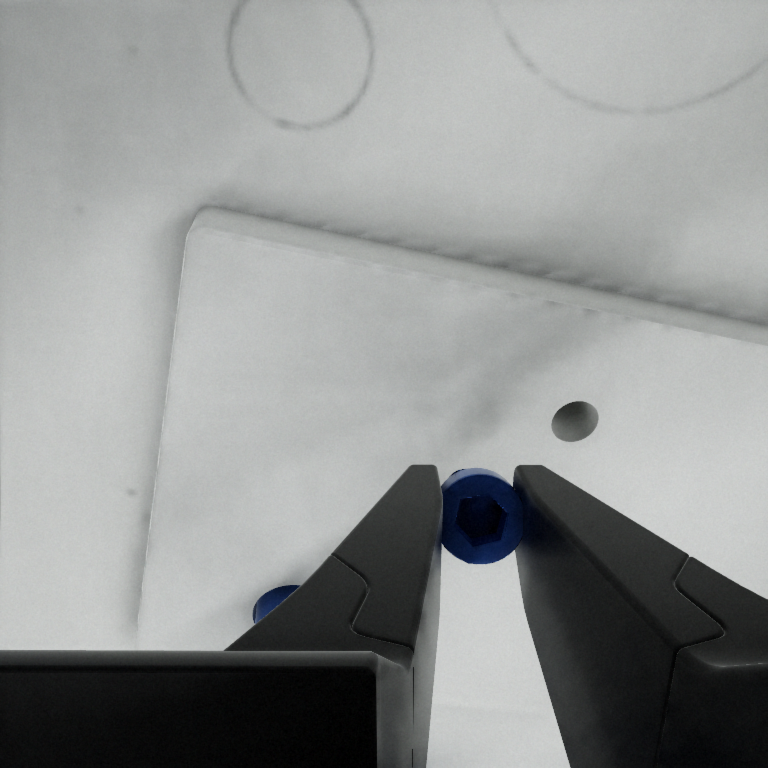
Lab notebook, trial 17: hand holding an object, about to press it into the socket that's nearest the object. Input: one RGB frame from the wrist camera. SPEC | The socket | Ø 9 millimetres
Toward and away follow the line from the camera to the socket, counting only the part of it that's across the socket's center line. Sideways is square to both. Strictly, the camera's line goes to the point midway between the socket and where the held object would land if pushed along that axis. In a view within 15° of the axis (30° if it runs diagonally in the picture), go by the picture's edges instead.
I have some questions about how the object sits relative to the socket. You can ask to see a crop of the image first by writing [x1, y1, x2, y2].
[260, 308, 720, 768]
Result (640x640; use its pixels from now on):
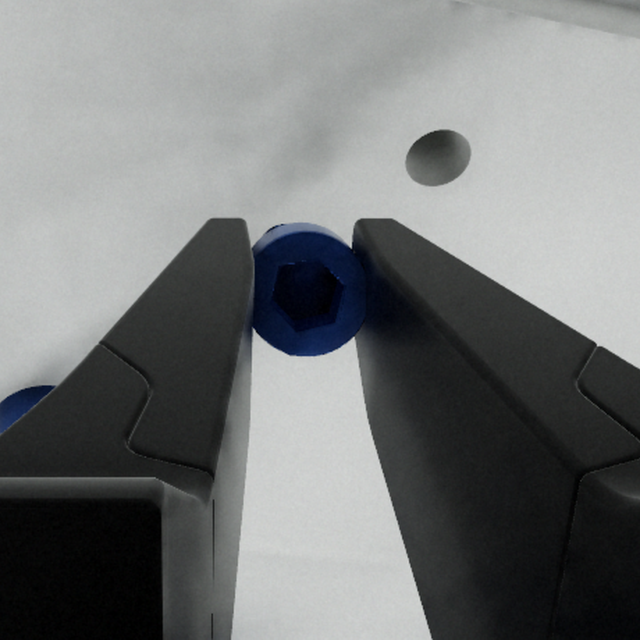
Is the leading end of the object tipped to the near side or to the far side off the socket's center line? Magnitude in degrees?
far side, 30.1°
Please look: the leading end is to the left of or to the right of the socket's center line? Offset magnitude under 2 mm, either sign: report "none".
left
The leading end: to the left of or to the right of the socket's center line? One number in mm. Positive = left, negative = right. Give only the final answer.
+23.3
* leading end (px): (287, 254)
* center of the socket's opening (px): (438, 158)
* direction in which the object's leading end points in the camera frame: [0.04, 0.01, 1.00]
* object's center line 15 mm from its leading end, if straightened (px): (311, 334)
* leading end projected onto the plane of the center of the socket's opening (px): (270, 201)
